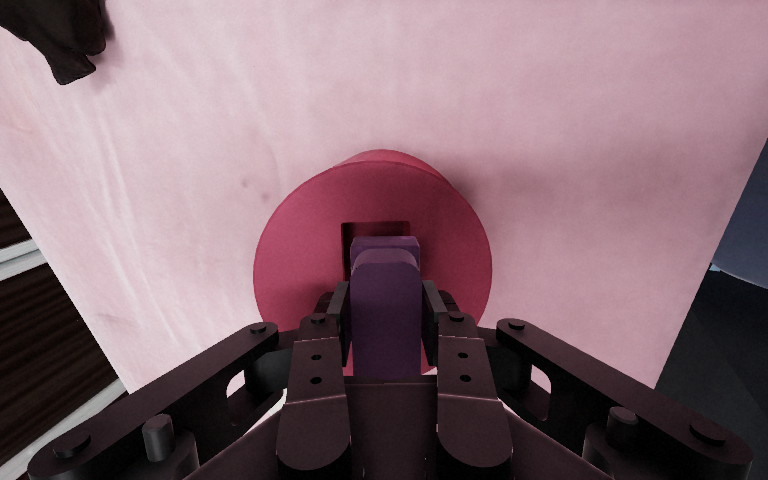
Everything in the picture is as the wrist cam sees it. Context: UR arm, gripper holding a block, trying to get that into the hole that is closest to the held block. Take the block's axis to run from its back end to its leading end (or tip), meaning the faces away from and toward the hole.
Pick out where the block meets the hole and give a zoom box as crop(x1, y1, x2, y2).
crop(280, 200, 500, 420)
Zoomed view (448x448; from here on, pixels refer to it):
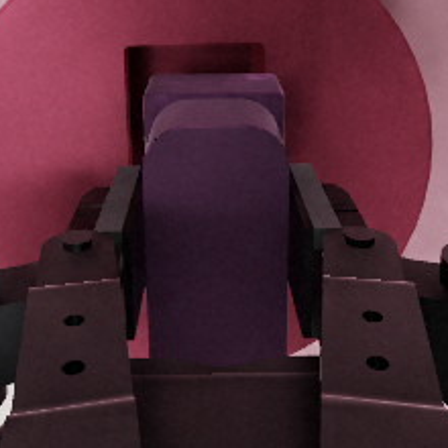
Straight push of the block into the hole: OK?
No. Tilt the block's back end 5° right and 2° away from the camera, pivoting on its leading end. Shift the block 3.1 mm left and 6.0 mm toward the camera. Then guide it straight in.
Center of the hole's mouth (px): (197, 170)
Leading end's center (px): (214, 193)
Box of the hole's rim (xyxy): [123, 42, 265, 288]
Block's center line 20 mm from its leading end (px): (215, 227)
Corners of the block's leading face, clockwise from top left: (149, 74), (277, 73), (274, 301), (156, 303)
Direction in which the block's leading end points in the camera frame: [-0.01, -0.23, 0.97]
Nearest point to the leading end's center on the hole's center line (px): (197, 174)
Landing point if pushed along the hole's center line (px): (213, 188)
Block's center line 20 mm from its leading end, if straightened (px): (222, 228)
